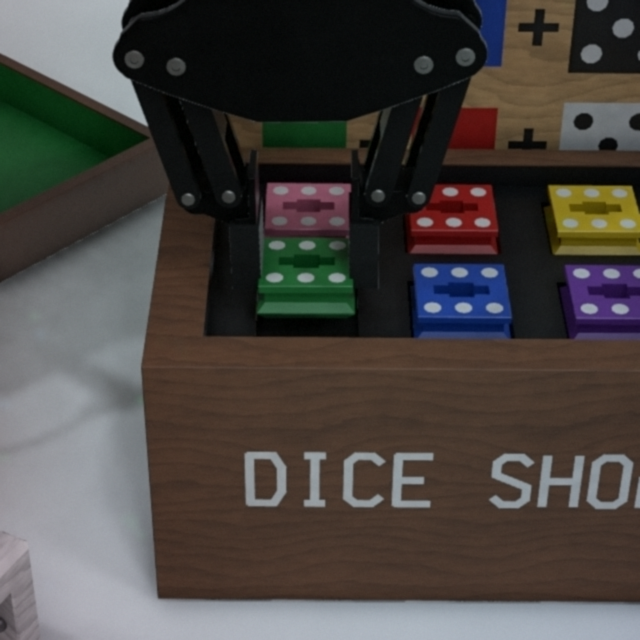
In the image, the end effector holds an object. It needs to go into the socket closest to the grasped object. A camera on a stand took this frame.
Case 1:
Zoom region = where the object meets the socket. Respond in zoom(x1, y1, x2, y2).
zoom(220, 190, 420, 390)
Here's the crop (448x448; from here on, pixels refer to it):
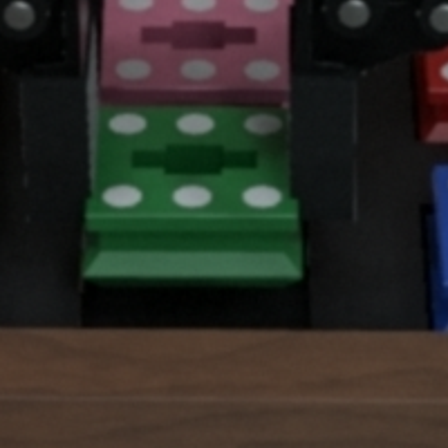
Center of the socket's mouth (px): (195, 267)
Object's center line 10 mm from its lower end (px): (193, 166)
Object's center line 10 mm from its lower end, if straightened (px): (195, 168)
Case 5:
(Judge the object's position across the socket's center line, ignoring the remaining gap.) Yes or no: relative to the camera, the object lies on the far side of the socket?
Yes
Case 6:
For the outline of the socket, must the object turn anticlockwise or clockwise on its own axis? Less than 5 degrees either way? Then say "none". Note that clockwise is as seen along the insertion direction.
none
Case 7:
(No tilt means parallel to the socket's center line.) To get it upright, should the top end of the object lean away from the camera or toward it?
toward
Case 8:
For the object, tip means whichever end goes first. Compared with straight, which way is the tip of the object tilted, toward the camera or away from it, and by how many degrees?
Toward the camera, 3°
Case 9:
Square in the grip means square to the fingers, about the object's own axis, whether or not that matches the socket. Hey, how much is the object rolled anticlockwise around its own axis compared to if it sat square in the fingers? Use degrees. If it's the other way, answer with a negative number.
0
